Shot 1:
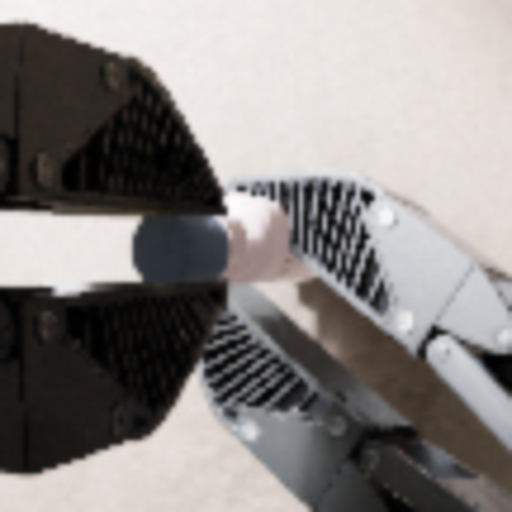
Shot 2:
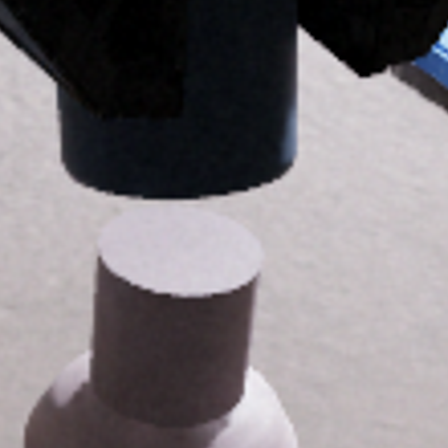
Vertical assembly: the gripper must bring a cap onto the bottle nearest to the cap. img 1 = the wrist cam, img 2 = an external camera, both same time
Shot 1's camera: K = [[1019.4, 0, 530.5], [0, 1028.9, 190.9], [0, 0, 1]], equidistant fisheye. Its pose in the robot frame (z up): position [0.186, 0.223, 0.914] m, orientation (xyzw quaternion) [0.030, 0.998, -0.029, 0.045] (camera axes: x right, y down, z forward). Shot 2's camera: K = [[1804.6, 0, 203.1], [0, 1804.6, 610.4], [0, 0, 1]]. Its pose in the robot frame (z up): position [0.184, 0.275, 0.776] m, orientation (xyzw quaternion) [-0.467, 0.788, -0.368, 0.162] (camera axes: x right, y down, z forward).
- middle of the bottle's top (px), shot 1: (205, 238)
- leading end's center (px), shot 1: (203, 249)
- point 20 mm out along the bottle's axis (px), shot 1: (165, 237)
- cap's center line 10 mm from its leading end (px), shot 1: (173, 249)
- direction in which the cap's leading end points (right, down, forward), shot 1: [0.33, 0.05, 0.94]
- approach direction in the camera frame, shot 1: [0.09, 0.05, 0.99]
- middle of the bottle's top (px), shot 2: (180, 248)
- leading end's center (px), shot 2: (179, 168)
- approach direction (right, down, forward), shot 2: [-0.09, 0.73, 0.68]
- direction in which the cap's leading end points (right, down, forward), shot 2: [0.03, 0.86, 0.50]
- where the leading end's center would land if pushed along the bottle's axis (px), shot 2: (170, 278)
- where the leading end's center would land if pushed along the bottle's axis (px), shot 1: (218, 249)

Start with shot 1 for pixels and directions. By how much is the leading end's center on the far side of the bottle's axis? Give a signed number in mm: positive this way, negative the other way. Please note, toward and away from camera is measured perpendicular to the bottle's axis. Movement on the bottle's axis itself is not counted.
-3.2

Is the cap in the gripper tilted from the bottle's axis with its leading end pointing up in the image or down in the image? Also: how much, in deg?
0°

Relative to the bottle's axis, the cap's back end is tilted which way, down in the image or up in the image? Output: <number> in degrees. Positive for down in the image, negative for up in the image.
0

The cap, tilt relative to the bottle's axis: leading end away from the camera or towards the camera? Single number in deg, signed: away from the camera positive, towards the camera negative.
-14
